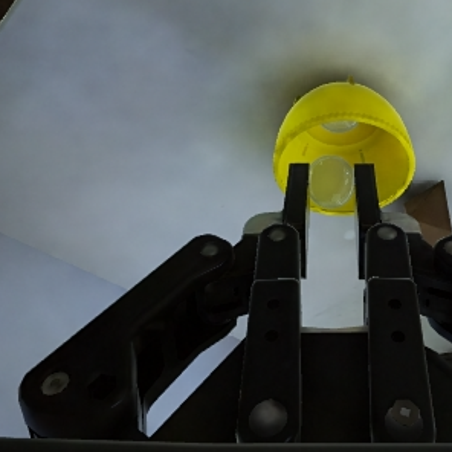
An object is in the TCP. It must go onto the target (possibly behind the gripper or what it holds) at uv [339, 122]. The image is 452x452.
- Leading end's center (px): [330, 179]
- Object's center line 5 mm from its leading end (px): [330, 184]
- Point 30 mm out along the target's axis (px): [342, 172]
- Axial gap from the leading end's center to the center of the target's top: 39.5 mm
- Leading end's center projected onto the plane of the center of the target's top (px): [328, 110]
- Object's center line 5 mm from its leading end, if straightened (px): [330, 189]
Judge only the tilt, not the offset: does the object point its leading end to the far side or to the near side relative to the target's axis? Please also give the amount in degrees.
Far side, 26 degrees
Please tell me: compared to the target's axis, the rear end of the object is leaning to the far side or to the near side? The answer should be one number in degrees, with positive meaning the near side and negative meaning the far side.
26
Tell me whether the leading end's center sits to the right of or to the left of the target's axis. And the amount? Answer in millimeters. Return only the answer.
Left, 4.8 mm
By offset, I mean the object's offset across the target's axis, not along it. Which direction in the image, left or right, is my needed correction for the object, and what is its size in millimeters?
Right, 4.8 mm
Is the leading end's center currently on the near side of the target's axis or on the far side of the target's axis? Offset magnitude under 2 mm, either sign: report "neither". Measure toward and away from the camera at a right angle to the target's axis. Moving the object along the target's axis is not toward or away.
Near side
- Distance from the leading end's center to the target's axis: 8.2 mm
